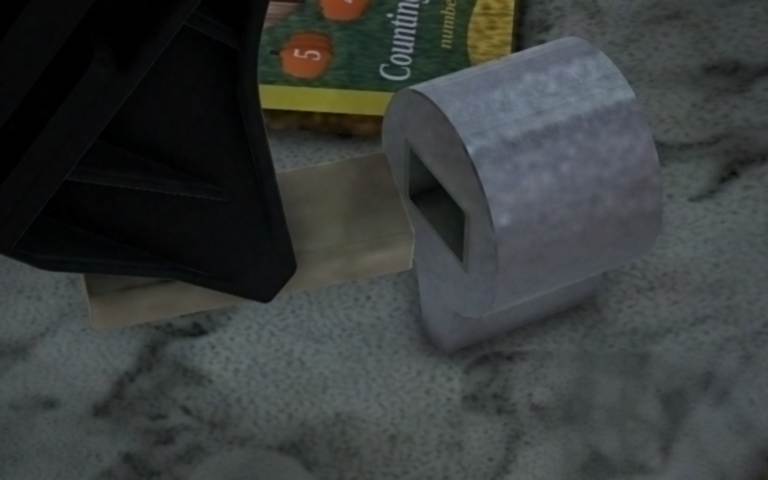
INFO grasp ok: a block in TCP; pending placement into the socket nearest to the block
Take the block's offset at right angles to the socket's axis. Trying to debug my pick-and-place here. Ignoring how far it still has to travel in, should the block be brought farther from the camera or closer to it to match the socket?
Farther
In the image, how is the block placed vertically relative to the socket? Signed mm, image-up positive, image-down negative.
+1.7 mm
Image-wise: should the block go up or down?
Down
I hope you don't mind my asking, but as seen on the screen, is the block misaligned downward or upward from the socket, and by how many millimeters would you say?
Upward, 1.7 mm
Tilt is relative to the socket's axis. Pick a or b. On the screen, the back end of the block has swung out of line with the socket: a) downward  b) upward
b
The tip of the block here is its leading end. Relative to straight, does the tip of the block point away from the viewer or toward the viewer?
toward
